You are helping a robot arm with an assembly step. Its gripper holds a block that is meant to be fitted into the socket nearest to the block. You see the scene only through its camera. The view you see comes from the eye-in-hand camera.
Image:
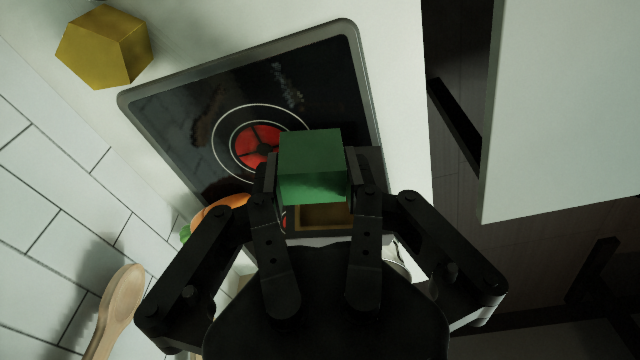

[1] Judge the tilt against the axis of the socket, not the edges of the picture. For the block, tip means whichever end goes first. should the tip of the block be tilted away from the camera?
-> yes
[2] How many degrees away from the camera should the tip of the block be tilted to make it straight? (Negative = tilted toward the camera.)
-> 16°
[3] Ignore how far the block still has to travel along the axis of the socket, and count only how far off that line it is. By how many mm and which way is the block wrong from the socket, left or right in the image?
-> 9 mm left
